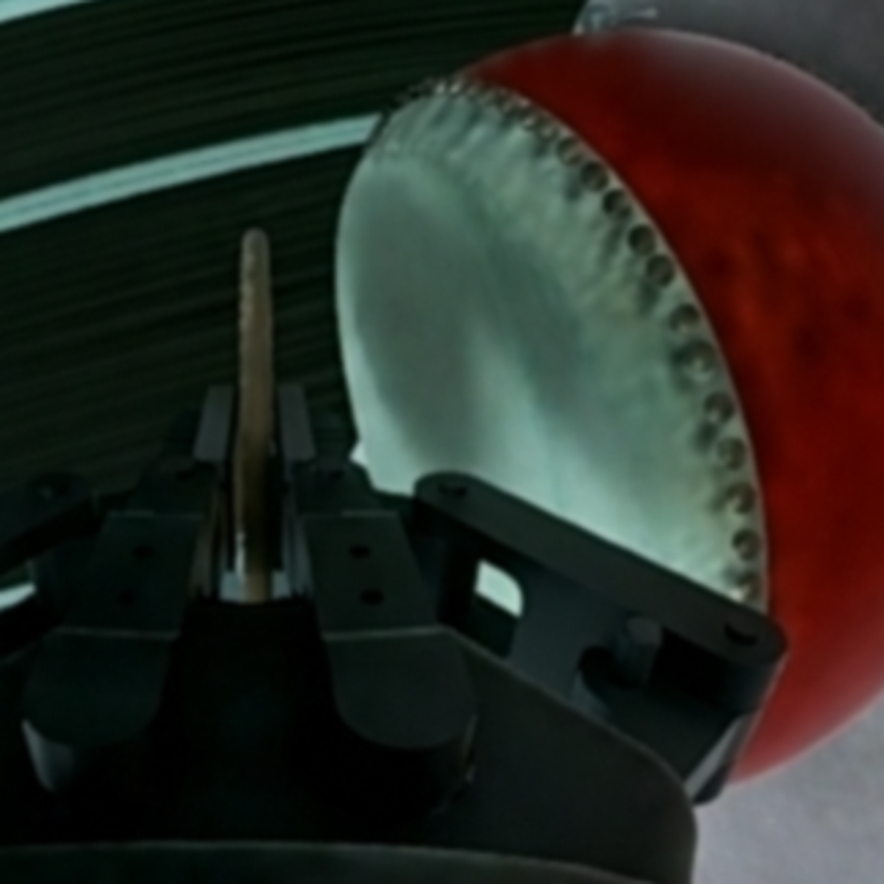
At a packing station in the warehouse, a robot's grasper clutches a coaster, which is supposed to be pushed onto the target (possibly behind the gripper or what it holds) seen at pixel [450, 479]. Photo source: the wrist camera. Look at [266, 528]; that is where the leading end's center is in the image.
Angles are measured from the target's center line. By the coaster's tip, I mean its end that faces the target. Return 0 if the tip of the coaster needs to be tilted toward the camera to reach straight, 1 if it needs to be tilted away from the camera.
1
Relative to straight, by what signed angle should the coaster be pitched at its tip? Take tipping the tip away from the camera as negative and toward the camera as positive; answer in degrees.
-4°
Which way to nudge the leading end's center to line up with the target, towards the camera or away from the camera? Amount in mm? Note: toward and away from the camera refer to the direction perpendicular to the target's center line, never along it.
Hard to tell from this view: somewhere between 3 mm towards and 8 mm away. A closer look or another angle would help.
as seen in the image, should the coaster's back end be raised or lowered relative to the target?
it should be lowered.
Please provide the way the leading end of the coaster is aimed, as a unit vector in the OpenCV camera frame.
[1.00, -0.01, 0.02]
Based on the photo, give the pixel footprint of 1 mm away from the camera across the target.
1.1
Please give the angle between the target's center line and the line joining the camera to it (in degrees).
71 degrees
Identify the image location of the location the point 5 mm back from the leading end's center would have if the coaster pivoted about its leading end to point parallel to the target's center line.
[248, 534]
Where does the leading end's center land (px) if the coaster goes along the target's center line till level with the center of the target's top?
[450, 470]
